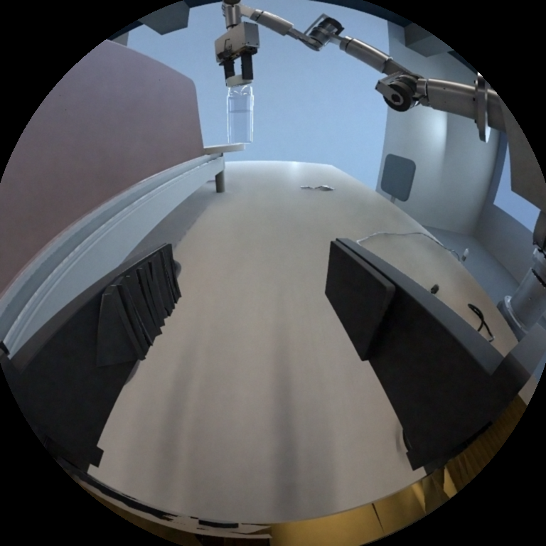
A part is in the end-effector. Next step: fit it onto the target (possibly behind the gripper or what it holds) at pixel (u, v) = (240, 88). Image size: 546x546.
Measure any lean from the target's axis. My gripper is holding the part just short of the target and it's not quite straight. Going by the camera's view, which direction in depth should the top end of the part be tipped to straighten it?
Away from the camera

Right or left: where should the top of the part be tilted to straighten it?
right

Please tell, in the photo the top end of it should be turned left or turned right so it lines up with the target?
right

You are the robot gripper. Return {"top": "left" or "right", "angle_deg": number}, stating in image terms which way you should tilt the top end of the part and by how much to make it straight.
{"top": "right", "angle_deg": 13}
